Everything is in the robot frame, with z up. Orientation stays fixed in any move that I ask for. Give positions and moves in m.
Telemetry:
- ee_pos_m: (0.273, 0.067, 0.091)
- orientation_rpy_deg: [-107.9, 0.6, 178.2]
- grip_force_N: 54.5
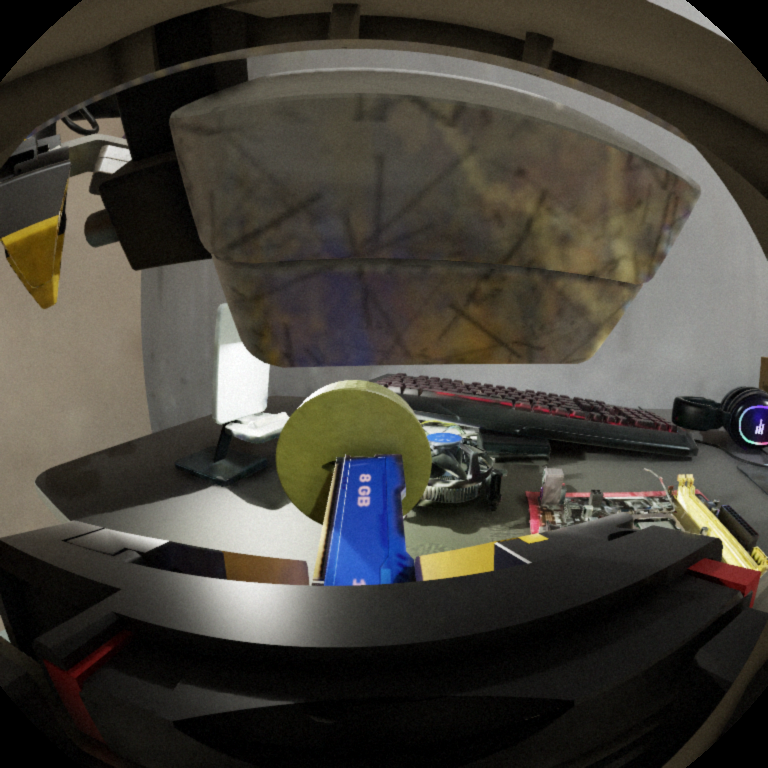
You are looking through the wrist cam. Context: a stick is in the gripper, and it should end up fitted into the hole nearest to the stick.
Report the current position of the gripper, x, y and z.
(0.273, 0.067, 0.091)
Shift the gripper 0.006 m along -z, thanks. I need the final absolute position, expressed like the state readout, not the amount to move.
(0.273, 0.067, 0.085)
